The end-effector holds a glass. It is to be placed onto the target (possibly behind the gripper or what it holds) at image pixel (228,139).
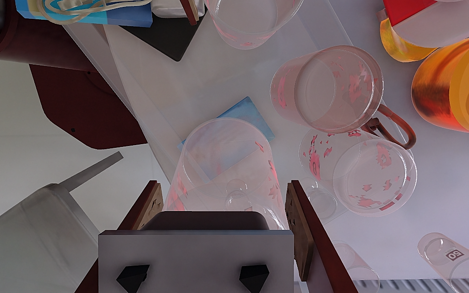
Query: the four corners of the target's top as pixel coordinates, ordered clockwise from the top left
[180, 142], [248, 95], [276, 137], [210, 181]

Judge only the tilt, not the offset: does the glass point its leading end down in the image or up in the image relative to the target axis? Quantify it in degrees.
up, 10°

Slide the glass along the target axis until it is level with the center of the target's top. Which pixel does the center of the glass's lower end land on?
[227, 140]

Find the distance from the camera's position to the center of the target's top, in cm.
26.1 cm

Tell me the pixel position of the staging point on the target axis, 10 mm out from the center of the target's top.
[228, 141]

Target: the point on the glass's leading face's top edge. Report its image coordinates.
[226, 116]

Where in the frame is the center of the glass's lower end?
[226, 160]

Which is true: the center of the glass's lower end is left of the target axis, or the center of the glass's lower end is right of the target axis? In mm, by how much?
left, 1 mm

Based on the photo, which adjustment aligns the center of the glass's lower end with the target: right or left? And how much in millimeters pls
right, 1 mm
